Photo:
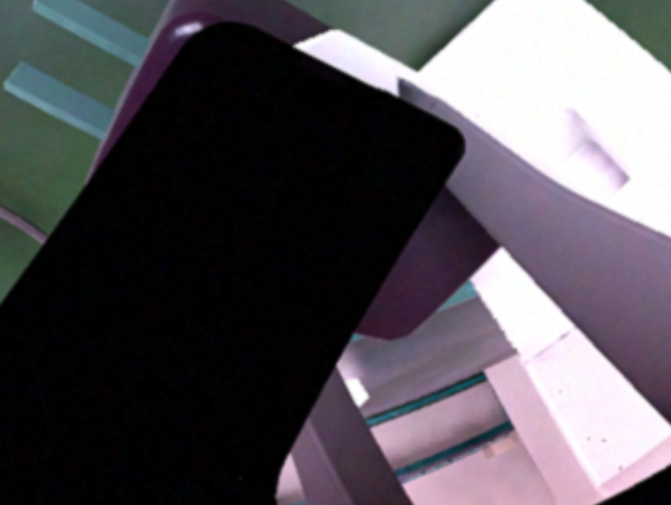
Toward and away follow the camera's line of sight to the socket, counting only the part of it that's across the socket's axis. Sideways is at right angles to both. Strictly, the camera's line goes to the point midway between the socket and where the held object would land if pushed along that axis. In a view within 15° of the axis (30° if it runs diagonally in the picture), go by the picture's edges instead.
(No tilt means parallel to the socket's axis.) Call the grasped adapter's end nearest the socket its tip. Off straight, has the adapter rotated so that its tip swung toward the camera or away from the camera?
Toward the camera
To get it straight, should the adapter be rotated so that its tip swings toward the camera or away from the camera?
Away from the camera
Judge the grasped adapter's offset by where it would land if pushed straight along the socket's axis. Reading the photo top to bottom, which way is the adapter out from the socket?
Toward the bottom
